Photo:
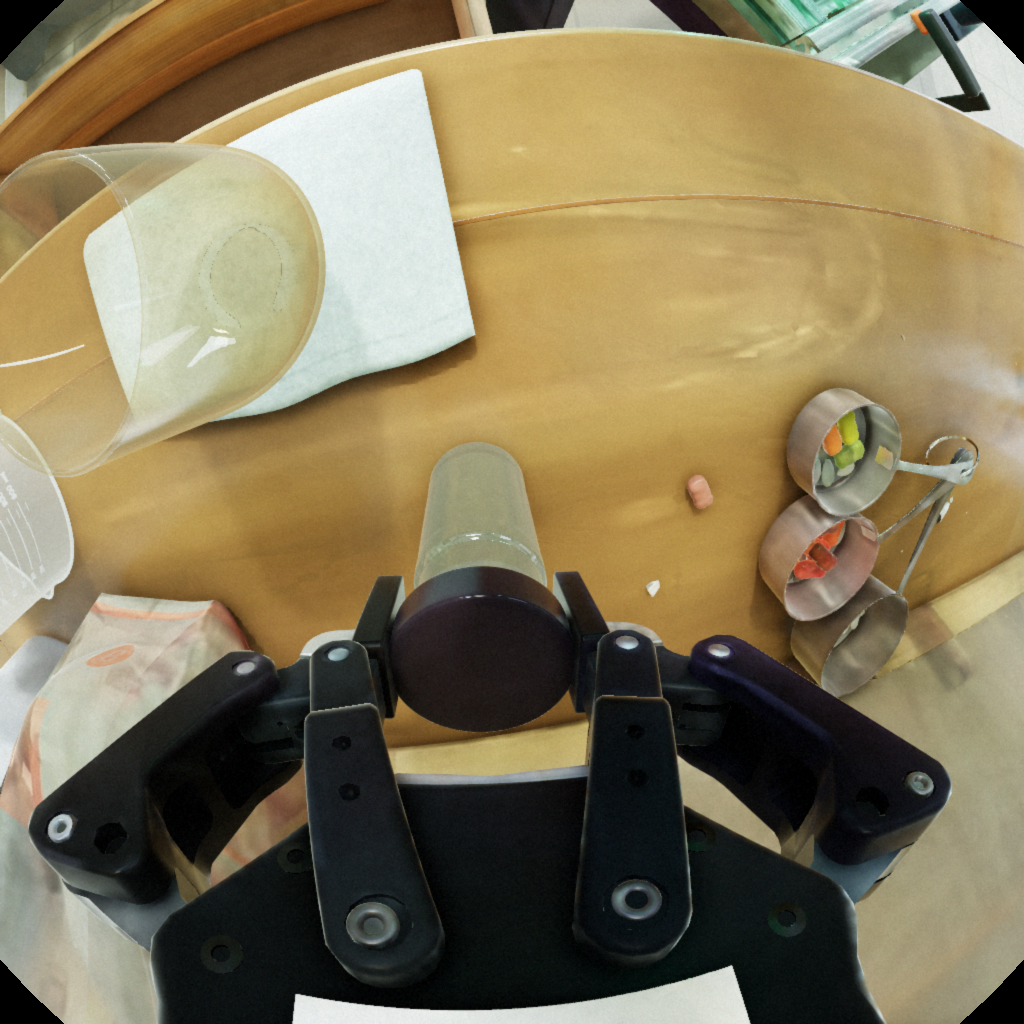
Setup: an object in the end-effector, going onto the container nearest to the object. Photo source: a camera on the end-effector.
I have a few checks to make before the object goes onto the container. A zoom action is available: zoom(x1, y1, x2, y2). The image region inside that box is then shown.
zoom(330, 460, 610, 740)
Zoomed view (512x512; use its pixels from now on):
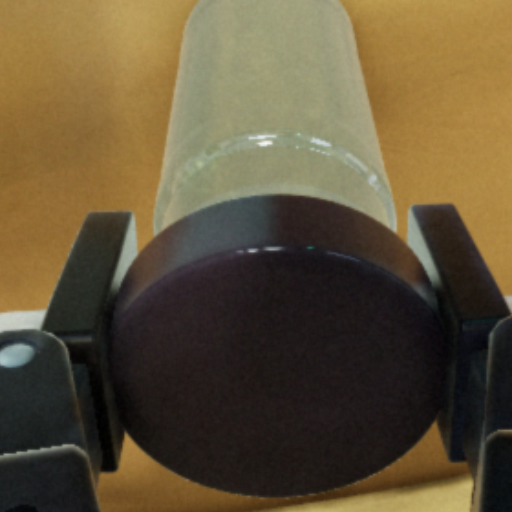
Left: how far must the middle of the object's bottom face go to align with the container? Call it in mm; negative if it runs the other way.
-0.4
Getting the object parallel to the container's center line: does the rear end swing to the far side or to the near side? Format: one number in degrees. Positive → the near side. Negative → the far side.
-5
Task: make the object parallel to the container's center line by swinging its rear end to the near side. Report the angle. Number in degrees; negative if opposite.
-5
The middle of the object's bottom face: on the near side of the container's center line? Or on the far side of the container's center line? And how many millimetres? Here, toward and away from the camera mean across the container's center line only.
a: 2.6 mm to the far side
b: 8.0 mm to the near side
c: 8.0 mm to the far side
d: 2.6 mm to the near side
b
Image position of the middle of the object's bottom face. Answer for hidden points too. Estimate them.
(276, 331)
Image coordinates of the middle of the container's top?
(277, 281)
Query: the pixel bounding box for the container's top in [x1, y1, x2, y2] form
[158, 184, 396, 361]
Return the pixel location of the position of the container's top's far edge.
(280, 363)
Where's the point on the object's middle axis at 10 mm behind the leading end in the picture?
(278, 380)
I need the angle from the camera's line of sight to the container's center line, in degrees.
42°
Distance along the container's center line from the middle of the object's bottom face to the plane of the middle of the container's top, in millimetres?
19.2 mm
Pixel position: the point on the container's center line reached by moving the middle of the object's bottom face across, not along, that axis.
(281, 370)
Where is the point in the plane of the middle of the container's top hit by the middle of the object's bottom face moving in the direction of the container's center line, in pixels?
(272, 242)
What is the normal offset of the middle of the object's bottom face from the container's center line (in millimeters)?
8.0 mm
